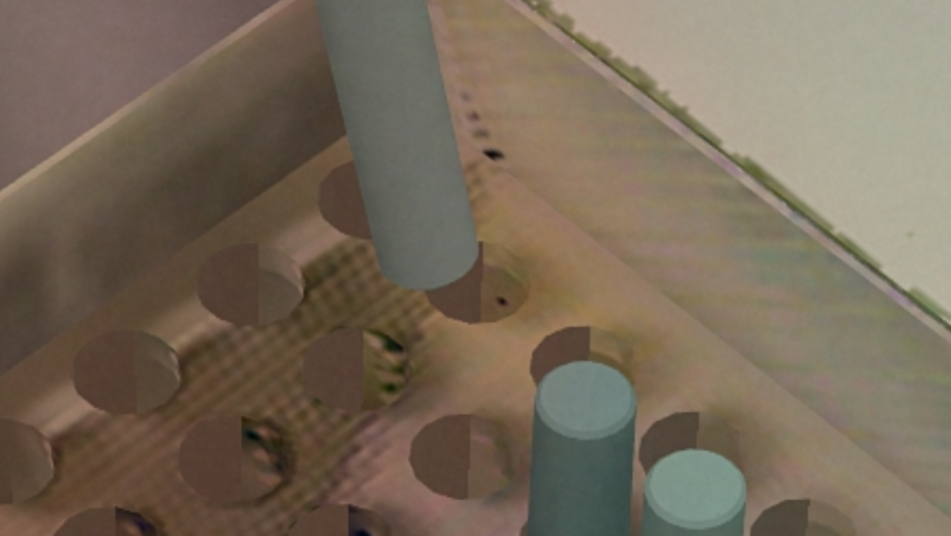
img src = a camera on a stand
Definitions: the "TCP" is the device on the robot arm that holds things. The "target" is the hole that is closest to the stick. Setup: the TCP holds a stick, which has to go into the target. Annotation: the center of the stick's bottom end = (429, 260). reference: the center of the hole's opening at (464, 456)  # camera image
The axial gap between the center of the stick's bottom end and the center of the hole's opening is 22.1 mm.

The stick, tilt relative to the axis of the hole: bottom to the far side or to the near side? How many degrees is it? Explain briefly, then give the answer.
If it were straight, the stick would be seen about 41° from end-on
It's seen about 50° from end-on
Its rear end leans 50 - 41 = 9° to the far side, so its bottom points to the near side
Answer: 9 deg to the near side
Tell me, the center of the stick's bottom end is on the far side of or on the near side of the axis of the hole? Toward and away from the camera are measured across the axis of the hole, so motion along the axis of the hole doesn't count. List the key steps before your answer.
Bottom at (429, 260), hole at (464, 456)
Gap along the axis ≈ 22.1 mm
Pushed straight in, it lands at (424, 440)
Its miss has a component of 15.1 px to the far side
Scale that way ≈ 9.66 px/mm
Offset = 15.1 / 9.66 = 1.6 mm
Answer: Far side
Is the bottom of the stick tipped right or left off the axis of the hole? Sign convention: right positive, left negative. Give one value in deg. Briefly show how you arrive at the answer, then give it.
Bottom at (429, 260)
20 mm back along its center line: (385, 64)
If it were straight, that would be at (435, 88)
The difference has a component of 51.1 px left
At about 13.24 px/mm, that's 51.1 / 13.24 = 3.9 mm
Its rear end leans asin(3.9 / 20) = 11° that way, so its bottom points right
Answer: 11
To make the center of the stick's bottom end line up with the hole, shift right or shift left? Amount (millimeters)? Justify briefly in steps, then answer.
Bottom at (429, 260), hole at (464, 456)
Gap along the axis ≈ 22.1 mm
Pushed straight in, it lands at (424, 440)
Its miss has a component of 40.4 px left
Scale that way ≈ 12.52 px/mm
Offset = 40.4 / 12.52 = 3.2 mm
Answer: 3.2 mm right
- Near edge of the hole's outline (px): (462, 500)
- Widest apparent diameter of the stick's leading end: 101 px
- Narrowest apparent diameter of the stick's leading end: 64 px
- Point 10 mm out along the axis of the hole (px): (467, 376)
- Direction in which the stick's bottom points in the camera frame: [0.12, 0.73, 0.67]
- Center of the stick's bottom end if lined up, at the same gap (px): (470, 277)
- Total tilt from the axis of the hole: 14 deg
